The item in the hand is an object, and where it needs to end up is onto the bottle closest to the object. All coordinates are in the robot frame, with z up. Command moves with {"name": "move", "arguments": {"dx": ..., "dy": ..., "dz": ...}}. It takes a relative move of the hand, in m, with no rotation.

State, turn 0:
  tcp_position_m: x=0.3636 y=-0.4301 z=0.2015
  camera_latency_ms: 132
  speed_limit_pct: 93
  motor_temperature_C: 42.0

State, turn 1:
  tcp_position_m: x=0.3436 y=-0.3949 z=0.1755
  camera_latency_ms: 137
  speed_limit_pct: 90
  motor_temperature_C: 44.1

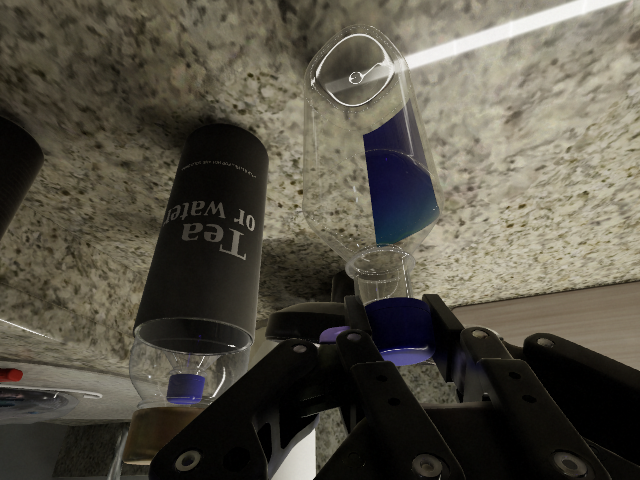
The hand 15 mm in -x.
{"name": "move", "arguments": {"dx": -0.0150, "dy": 0.0000, "dz": 0.0000}}

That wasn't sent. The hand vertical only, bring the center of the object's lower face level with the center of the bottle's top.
{"name": "move", "arguments": {"dx": 0.0000, "dy": 0.0000, "dz": -0.0010}}
